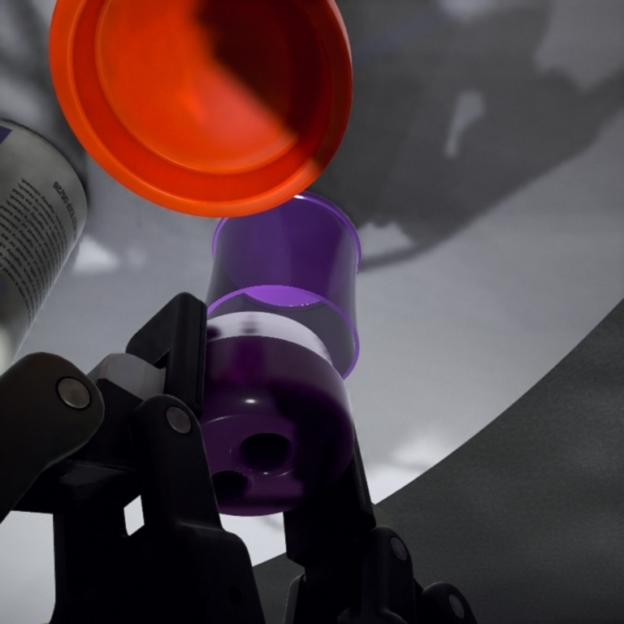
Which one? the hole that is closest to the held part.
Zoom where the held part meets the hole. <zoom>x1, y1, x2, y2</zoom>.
<zoom>30, 150, 360, 480</zoom>
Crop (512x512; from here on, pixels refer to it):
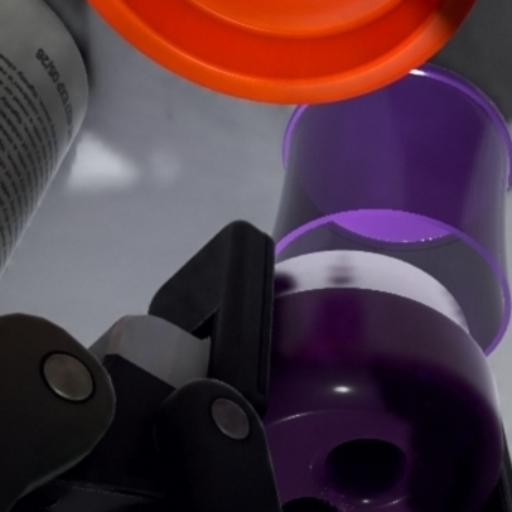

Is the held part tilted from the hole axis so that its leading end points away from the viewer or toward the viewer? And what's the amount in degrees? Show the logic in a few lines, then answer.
If it were straight, the held part would be seen about 49° from end-on
It's seen about 44° from end-on
Its rear end leans 49 - 44 = 5° toward the viewer, so its leading end points away from the viewer
Final answer: 5 degrees away

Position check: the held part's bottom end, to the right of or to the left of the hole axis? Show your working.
Leading end at (344, 349), hole at (383, 307)
Gap along the axis ≈ 12.7 mm
Pushed straight in, it lands at (352, 292)
Its miss has a component of 32.8 px to the left
Scale that way ≈ 5.92 px/mm
Offset = 32.8 / 5.92 = 5.5 mm
Final answer: left

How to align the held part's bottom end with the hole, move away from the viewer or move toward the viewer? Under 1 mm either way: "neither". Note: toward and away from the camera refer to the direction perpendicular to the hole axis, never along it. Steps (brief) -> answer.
Leading end at (344, 349), hole at (383, 307)
Gap along the axis ≈ 12.7 mm
Pushed straight in, it lands at (352, 292)
Its miss has a component of 10.5 px toward the viewer
Scale that way ≈ 4.14 px/mm
Offset = 10.5 / 4.14 = 2.5 mm
Final answer: away

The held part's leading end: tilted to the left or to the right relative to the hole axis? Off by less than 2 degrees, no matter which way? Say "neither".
left

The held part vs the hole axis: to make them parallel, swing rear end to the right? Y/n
no

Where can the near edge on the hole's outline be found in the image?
(396, 215)

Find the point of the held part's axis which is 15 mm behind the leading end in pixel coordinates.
(343, 420)

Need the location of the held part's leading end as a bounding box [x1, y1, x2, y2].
[216, 250, 469, 434]

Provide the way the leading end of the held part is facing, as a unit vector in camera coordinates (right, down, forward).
[-0.06, -0.61, 0.79]
